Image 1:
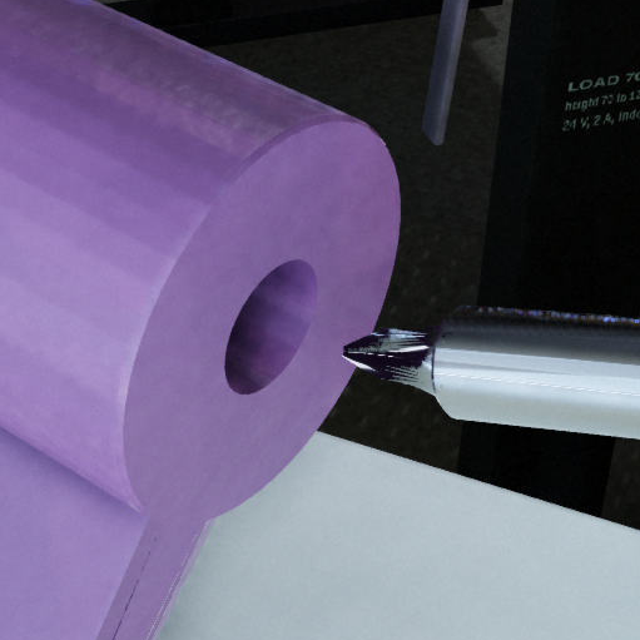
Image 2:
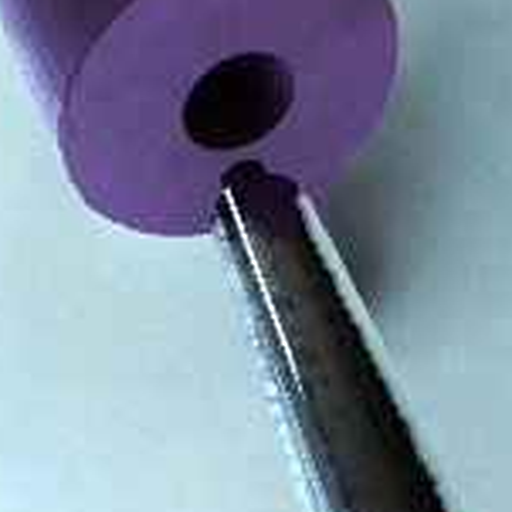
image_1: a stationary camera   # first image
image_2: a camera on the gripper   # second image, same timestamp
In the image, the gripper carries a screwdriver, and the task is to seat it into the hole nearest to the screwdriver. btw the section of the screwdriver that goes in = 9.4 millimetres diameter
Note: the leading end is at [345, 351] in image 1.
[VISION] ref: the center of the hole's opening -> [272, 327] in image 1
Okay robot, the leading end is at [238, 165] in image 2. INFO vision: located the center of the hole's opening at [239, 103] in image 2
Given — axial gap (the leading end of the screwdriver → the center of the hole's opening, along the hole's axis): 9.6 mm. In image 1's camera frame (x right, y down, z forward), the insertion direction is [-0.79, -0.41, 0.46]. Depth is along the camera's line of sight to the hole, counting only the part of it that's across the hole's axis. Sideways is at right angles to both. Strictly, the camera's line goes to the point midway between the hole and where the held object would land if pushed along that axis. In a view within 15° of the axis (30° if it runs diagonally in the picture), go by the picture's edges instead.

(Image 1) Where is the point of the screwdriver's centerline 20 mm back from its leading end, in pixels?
[554, 370]
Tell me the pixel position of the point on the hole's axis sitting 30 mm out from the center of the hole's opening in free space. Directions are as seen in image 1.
[554, 477]
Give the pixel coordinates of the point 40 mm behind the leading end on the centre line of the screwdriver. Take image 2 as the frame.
[344, 418]
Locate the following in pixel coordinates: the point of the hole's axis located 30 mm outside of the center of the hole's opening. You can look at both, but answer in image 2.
[370, 298]
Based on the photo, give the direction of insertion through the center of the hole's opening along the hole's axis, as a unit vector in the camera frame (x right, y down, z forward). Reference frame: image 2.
[-0.42, -0.74, 0.53]
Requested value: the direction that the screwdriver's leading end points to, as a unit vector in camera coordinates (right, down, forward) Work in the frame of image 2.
[-0.21, -0.58, 0.78]
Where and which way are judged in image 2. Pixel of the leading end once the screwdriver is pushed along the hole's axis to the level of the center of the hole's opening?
[203, 109]
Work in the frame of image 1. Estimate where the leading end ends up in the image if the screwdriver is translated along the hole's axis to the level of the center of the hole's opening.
[258, 306]
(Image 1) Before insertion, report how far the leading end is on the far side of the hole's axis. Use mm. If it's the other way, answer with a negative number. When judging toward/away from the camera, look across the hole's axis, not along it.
-4
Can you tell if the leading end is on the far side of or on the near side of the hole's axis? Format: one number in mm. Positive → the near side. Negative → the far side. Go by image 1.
4
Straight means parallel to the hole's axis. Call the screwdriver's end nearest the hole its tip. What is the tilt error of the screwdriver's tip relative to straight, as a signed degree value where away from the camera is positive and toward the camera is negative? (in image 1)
+9.8°
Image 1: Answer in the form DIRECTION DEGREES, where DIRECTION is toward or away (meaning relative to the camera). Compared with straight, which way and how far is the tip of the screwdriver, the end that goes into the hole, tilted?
away 9.8
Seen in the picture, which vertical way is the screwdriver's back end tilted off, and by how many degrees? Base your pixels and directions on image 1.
Up, 18.9°
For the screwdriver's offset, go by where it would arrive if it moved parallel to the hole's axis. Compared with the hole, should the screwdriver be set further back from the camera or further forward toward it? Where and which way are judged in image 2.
Further back
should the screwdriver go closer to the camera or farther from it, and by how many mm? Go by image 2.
farther from the camera, 2 mm
